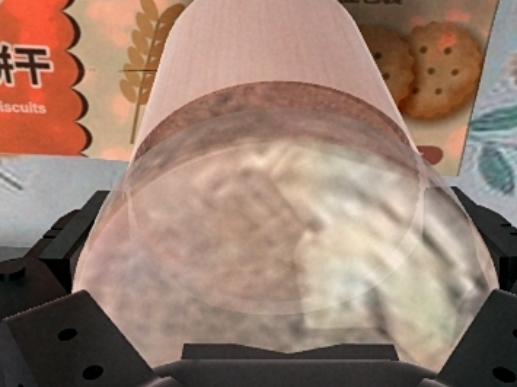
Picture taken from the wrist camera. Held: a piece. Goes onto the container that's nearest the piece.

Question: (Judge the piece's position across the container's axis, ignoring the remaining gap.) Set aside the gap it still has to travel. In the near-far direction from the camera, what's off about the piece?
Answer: It's too near the camera.
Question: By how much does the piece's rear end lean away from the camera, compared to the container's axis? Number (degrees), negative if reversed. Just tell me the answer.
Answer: -9
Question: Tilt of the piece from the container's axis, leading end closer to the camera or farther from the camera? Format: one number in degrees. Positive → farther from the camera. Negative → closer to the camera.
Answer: 9
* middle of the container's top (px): (274, 205)
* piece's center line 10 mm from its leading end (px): (281, 322)
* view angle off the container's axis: 43°
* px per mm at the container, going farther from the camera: 2.9
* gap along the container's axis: 27.5 mm
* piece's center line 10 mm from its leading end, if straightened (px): (282, 328)
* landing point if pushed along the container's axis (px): (272, 193)
